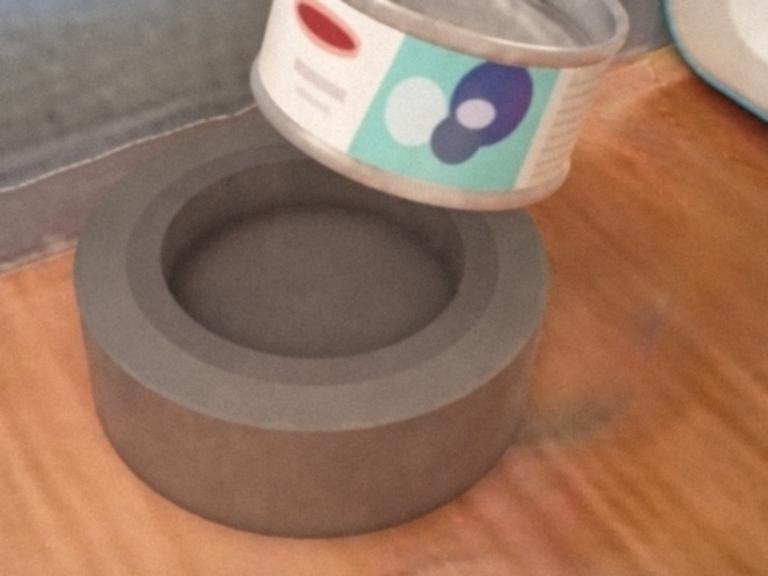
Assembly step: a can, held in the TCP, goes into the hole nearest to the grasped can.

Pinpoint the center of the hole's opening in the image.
[314, 249]
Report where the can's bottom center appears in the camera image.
[410, 119]
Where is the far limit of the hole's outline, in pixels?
[322, 159]
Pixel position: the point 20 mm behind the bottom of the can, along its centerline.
[441, 28]
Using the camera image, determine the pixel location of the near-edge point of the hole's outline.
[304, 358]
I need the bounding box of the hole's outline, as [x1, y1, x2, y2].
[160, 159, 465, 358]
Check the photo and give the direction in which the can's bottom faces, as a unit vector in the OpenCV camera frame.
[-0.28, 0.79, 0.55]
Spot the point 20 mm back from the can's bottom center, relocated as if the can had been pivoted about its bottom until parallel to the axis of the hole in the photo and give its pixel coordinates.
[417, 30]
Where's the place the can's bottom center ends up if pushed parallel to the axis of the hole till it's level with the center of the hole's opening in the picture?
[399, 260]
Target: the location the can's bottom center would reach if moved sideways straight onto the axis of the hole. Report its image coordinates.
[316, 107]
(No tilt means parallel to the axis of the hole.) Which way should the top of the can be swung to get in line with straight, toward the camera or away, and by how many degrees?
Toward the camera, 7.6°
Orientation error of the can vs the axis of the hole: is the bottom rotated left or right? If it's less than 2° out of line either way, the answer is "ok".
Left
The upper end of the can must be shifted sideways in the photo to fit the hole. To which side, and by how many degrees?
Left, 13.2°
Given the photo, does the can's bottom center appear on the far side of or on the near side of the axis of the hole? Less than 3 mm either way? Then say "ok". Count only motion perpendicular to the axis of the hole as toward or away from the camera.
ok
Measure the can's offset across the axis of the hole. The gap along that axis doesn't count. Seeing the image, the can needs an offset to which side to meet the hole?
The left
